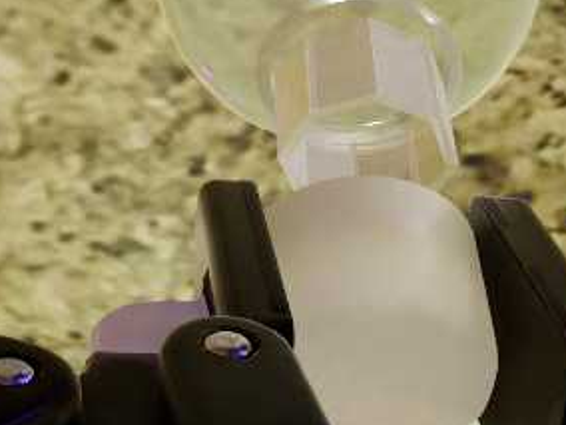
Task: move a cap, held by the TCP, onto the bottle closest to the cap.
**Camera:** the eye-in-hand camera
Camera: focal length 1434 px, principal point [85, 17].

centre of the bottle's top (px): [368, 162]
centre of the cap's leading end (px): [356, 259]
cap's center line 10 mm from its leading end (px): [365, 325]
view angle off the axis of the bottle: 42.8°
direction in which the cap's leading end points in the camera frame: [0.05, -0.61, 0.79]
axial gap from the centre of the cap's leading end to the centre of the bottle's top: 17 mm
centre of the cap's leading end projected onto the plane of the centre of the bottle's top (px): [346, 163]
